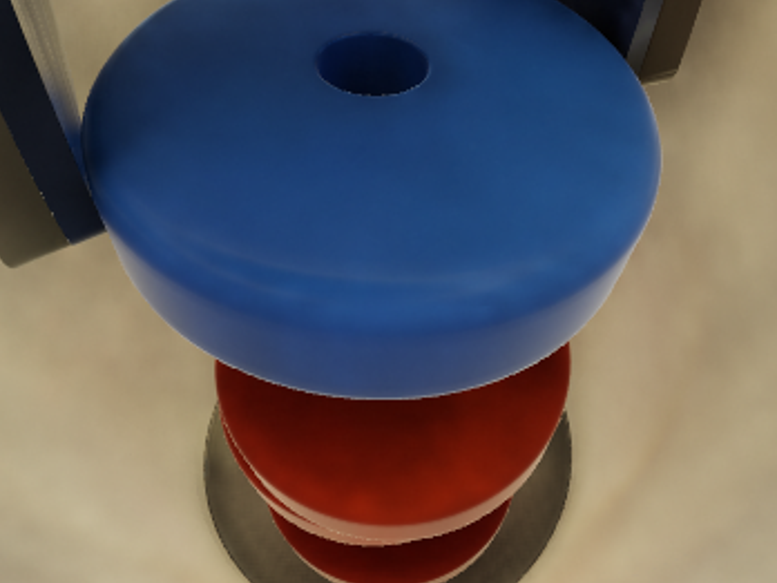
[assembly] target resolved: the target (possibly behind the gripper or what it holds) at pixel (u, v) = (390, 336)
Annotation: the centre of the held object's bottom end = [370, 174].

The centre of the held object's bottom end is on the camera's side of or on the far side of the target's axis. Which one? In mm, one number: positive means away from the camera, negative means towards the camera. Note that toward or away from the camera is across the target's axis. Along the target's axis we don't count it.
0
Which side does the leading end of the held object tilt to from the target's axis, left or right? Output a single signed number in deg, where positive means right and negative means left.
-6
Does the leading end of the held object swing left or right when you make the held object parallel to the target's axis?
right
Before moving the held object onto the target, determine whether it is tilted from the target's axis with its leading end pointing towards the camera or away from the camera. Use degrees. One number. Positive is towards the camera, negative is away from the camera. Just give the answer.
0
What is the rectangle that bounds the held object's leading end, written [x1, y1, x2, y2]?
[117, 38, 619, 409]
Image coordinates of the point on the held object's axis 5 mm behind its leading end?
[371, 121]
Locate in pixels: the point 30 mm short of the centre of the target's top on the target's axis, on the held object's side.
[360, 93]
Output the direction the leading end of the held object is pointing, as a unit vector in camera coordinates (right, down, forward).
[0.11, 0.48, 0.87]
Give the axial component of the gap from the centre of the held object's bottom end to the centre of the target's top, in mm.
22
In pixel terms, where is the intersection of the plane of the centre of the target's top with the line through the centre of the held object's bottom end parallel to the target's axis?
[388, 332]
